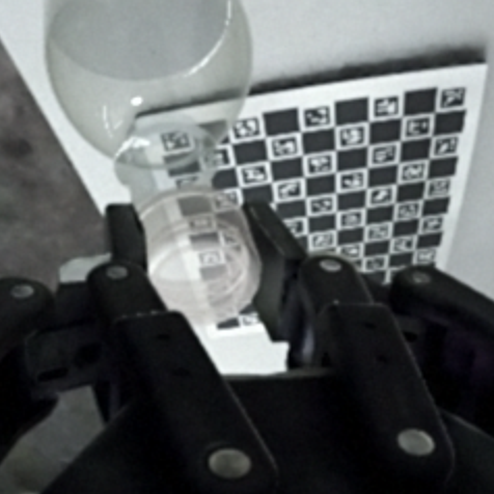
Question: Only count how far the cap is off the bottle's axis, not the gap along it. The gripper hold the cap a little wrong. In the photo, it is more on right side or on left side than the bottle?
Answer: Right side

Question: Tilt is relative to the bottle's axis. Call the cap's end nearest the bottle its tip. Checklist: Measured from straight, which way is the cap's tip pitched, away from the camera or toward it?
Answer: The tip is pitched 15° away from the camera.

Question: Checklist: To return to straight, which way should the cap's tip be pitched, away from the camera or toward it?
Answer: The tip should be pitched 15° toward the camera.

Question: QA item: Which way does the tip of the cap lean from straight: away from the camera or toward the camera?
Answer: The tip leans 15° away from the camera.

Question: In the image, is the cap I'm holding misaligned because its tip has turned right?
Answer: No

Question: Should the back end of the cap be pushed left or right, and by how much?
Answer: Left, 4°

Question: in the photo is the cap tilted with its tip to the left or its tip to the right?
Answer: left

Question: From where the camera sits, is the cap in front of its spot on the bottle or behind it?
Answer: in front

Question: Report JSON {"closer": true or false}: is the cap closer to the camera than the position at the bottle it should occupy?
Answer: {"closer": true}

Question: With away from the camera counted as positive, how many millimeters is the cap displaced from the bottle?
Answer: -6.2 mm
